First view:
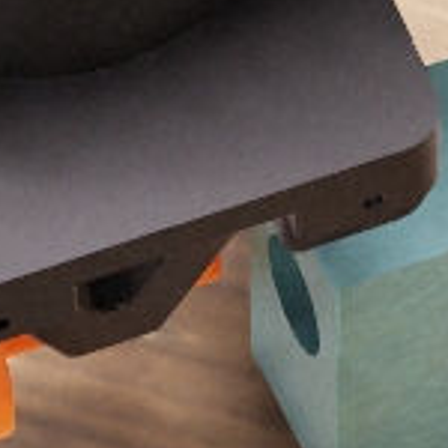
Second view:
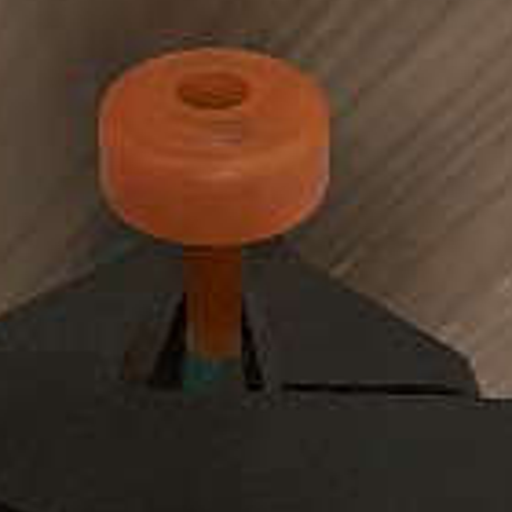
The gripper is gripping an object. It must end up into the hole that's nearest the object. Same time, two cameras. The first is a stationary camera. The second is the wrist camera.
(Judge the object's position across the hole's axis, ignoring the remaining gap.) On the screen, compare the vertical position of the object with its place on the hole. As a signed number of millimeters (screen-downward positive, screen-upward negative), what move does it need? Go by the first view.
+10.3 mm
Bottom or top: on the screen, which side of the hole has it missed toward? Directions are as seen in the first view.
top
